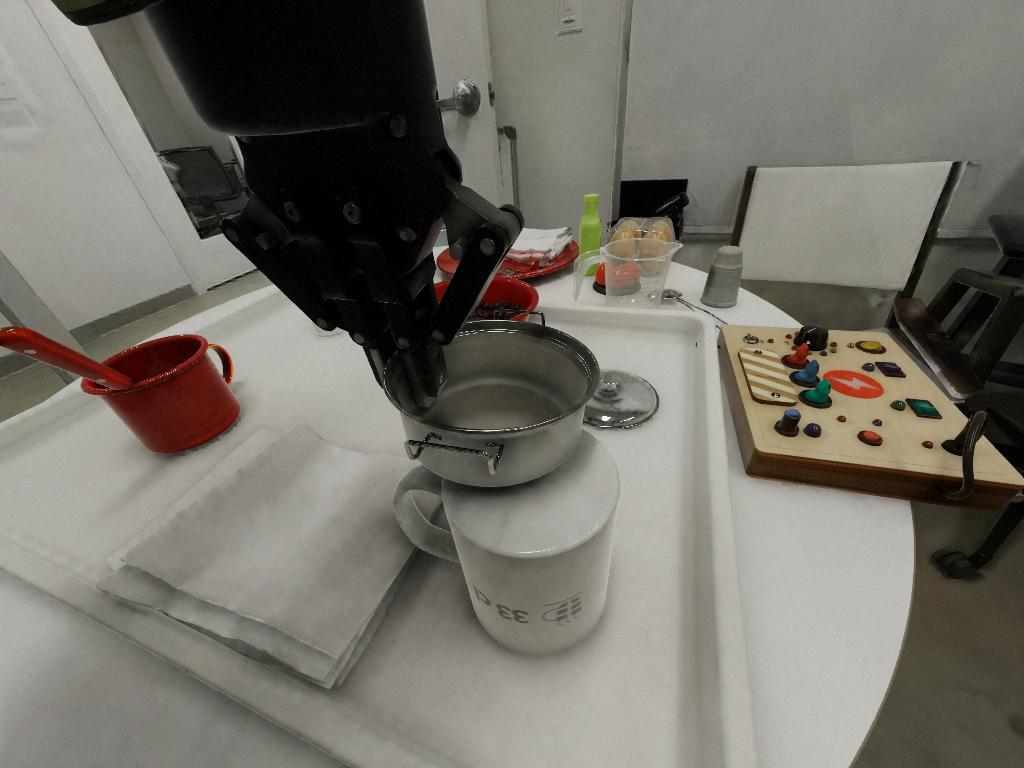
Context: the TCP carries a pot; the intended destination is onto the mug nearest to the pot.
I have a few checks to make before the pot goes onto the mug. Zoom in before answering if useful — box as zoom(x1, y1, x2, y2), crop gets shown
zoom(360, 280, 720, 640)
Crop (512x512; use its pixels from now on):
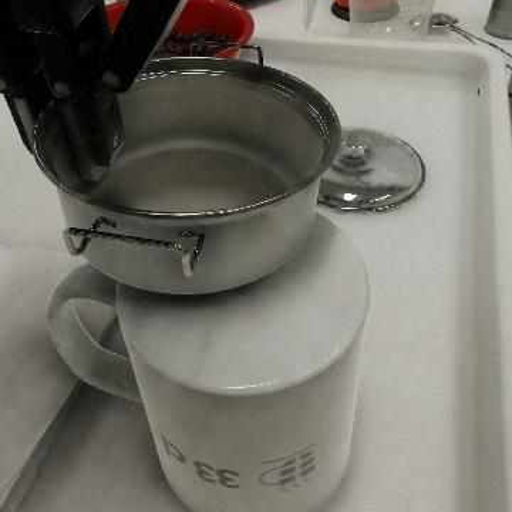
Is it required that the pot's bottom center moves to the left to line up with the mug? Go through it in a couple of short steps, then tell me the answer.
Bottom at x=191, y=208, mug at x=240, y=273
Gap along the axis ≈ 3.6 mm
Pushed straight on, it lands at x=192, y=215
Its miss has a component of 40.7 px to the left
Scale that way ≈ 2.85 px/mm
Offset = 40.7 / 2.85 = 14.3 mm
=> no
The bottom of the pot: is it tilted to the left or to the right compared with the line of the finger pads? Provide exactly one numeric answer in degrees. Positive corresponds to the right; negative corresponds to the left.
-2
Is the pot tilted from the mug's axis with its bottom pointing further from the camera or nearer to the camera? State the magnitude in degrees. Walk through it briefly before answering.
Bottom at x=191, y=208
30 mm back along its center line: x=188, y=139
If it were straight, that would be at x=181, y=142
The difference has a component of 2.0 px further from the camera
At about 1.68 px/mm, that's 2.0 / 1.68 = 1.2 mm
Its top leans asin(1.2 / 30) = 2° that way, so its bottom points nearer to the camera
=> nearer, 2°
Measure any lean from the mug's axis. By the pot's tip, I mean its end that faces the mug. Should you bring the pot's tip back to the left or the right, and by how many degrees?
The right, 5°
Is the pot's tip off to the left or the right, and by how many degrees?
The left, 5°
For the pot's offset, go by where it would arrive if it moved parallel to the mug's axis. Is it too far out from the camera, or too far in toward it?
Too far out from the camera, 30.8 mm.
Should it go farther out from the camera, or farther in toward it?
Farther in toward the camera, 30.8 mm.
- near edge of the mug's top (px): x=258, y=390
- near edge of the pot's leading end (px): x=198, y=297
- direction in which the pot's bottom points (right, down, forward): [0.00, 0.84, 0.55]
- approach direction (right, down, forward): [0.08, 0.81, 0.58]
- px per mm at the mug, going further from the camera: 2.3
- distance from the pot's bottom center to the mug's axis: 33.9 mm
